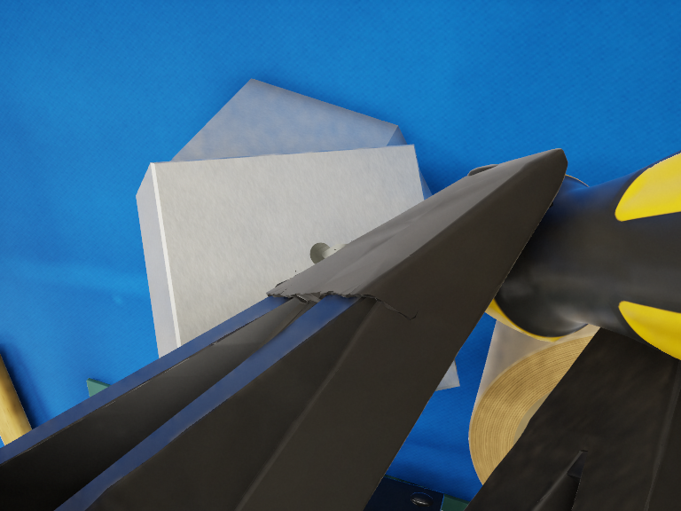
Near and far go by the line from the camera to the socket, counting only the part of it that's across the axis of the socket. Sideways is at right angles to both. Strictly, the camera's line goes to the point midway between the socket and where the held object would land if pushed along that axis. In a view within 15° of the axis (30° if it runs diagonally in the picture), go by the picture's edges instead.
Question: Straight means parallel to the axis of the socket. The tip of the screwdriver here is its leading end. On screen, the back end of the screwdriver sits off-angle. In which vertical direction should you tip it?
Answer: Up
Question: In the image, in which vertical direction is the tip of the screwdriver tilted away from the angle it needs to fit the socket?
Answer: Up
